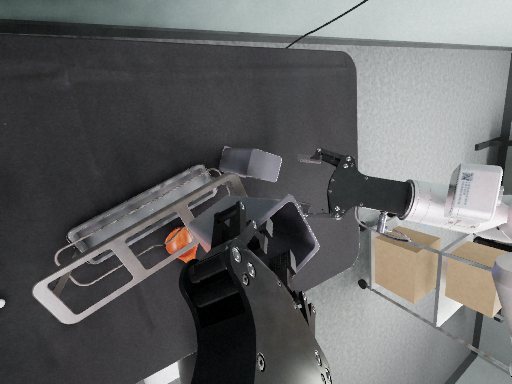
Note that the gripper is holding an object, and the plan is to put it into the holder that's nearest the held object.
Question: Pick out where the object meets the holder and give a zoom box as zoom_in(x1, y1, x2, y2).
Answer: zoom_in(130, 140, 300, 310)
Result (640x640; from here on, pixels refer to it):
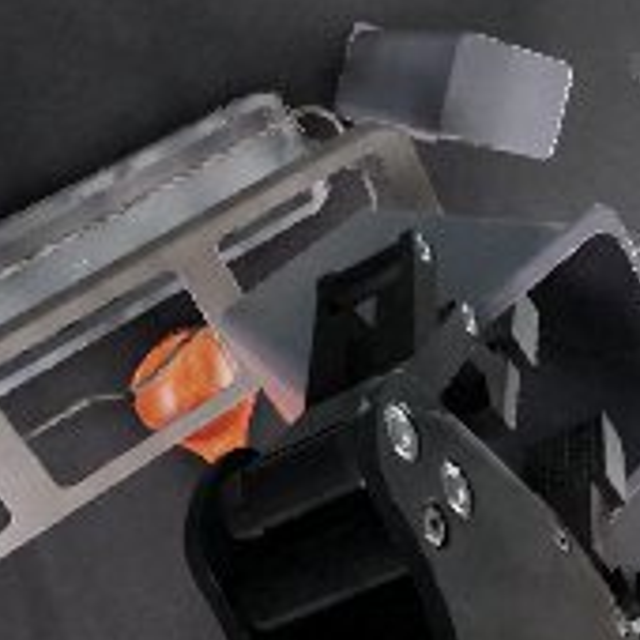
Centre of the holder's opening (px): [327, 250]
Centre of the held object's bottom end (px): [333, 314]
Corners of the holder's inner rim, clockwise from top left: [211, 241], [375, 147], [428, 258], [277, 355]
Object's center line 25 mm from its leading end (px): [363, 327]
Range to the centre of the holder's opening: 29.4 cm
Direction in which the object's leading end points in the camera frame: [-0.47, -0.03, 0.88]
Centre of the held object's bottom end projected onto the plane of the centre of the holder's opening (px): [301, 286]
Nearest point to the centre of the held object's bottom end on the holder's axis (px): [362, 274]
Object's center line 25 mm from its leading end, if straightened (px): [363, 340]

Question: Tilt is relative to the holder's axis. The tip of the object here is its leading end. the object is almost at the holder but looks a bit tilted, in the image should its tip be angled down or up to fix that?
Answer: its tip should be angled up.

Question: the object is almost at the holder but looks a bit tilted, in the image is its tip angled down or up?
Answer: its tip is angled down.

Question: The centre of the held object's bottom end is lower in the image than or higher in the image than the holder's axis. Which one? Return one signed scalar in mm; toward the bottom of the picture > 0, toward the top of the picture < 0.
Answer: 11.3

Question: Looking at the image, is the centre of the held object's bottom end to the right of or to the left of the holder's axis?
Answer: Left

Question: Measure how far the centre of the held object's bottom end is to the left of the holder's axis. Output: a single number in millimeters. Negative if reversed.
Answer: 9.4
